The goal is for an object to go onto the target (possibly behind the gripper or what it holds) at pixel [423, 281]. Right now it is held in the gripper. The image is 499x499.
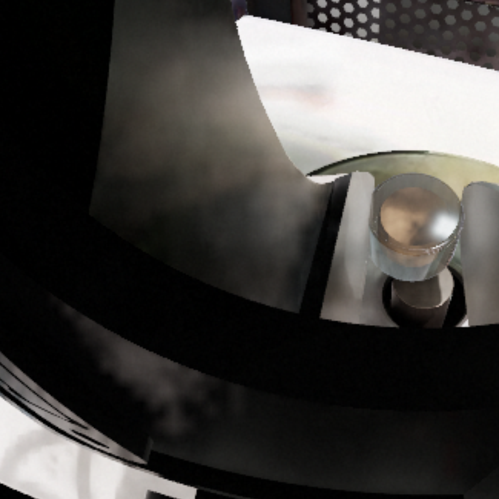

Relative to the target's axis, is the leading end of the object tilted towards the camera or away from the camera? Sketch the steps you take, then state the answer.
If it were straight, the object would be seen about 33° from end-on
It's seen about 28° from end-on
Its back end leans 33 - 28 = 5° towards the camera, so its leading end points away from the camera
So: Away
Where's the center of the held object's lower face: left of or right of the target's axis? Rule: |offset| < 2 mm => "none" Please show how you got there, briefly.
Leading end at [411, 241], target at [423, 281]
Gap along the axis ≈ 15.2 mm
Pushed straight on, it lands at [408, 268]
Its miss has a component of 17.0 px left
Scale that way ≈ 3.35 px/mm
Offset = 17.0 / 3.35 = 5.1 mm
So: Left
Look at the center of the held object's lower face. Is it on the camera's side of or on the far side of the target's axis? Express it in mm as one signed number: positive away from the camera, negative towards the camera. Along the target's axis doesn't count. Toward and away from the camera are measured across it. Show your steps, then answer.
Leading end at [411, 241], target at [423, 281]
Gap along the axis ≈ 15.2 mm
Pushed straight on, it lands at [408, 268]
Its miss has a component of 10.6 px away from the camera
Scale that way ≈ 2.84 px/mm
Offset = 10.6 / 2.84 = 3.7 mm
So: 3.7
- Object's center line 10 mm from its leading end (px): [413, 223]
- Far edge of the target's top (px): [426, 255]
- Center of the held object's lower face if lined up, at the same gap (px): [427, 255]
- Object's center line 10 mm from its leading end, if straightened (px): [413, 221]
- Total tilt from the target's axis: 5°
